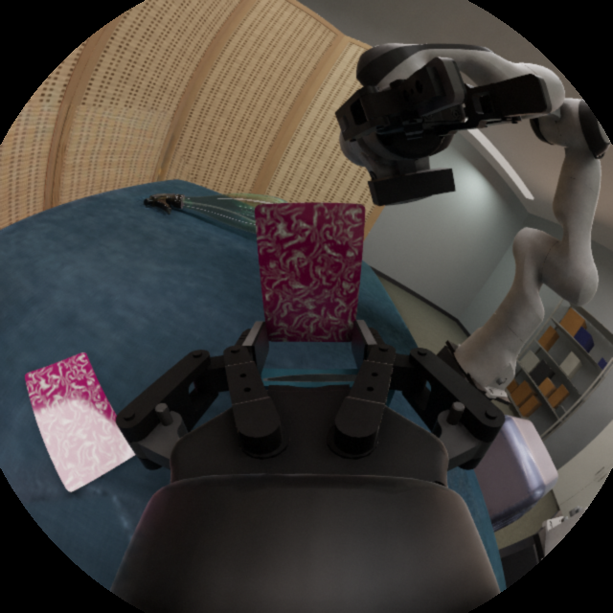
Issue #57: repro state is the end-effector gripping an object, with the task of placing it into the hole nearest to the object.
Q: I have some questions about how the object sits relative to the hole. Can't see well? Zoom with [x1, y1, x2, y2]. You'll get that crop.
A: [190, 150, 430, 390]
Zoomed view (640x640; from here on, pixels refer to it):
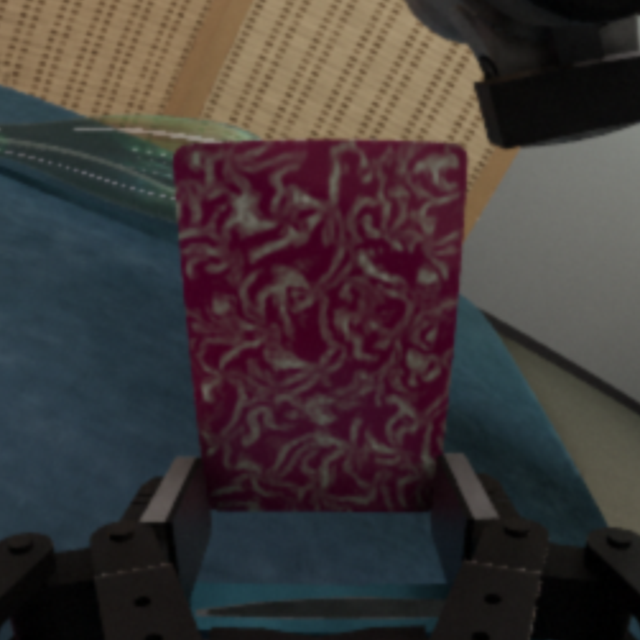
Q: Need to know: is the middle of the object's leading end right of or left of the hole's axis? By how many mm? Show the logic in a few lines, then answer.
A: Leading end at [321, 511], hole at [351, 608]
Gap along the axis ≈ 2.2 mm
Pushed straight in, it lands at [321, 518]
Its miss has a component of 31.8 px left
Scale that way ≈ 4.3 px/mm
Offset = 31.8 / 4.3 = 7.4 mm
Answer: Left, 7.4 mm
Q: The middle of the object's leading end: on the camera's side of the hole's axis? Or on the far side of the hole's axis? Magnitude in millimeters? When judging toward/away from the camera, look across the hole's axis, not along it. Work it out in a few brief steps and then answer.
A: Leading end at [321, 511], hole at [351, 608]
Gap along the axis ≈ 2.2 mm
Pushed straight in, it lands at [321, 518]
Its miss has a component of 88.5 px away from the camera
Scale that way ≈ 2.96 px/mm
Offset = 88.5 / 2.96 = 29.9 mm
Answer: Far side, 29.9 mm
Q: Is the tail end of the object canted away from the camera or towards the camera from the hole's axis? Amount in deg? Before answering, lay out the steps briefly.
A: If it were straight, the object would be seen about 51° from end-on
It's seen about 51° from end-on
Its tail end leans 51 - 51 = 0°
Answer: 0°
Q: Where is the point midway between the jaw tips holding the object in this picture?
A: [320, 497]
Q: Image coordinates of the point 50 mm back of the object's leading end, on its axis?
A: [321, 322]
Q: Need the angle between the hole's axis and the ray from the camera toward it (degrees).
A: 42°
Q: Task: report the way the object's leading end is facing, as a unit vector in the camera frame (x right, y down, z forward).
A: [0.01, 0.86, 0.50]
